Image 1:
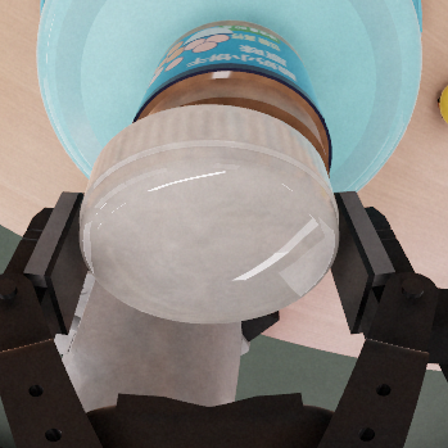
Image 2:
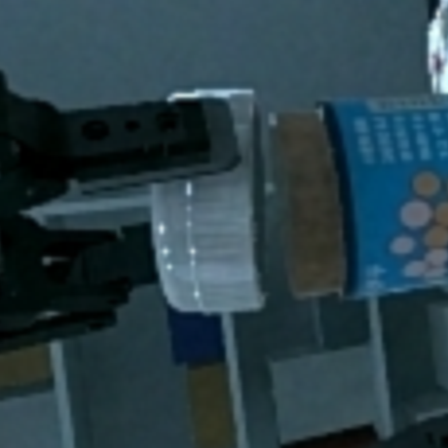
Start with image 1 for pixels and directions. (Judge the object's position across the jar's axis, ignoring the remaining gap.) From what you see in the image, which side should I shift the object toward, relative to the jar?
The right
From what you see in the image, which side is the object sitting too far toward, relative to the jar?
The left
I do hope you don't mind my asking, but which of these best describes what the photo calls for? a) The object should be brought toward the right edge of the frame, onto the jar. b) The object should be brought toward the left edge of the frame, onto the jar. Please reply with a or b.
a
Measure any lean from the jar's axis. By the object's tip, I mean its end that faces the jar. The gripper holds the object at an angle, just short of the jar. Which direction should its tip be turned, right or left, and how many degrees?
Right, 3.6 degrees
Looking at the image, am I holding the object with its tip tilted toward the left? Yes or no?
Yes
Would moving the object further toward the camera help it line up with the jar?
Yes
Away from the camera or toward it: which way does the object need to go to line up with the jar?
toward
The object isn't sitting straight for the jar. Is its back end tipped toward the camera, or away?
Away
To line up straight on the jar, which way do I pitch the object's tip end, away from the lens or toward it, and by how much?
Away from the lens, 6.3°
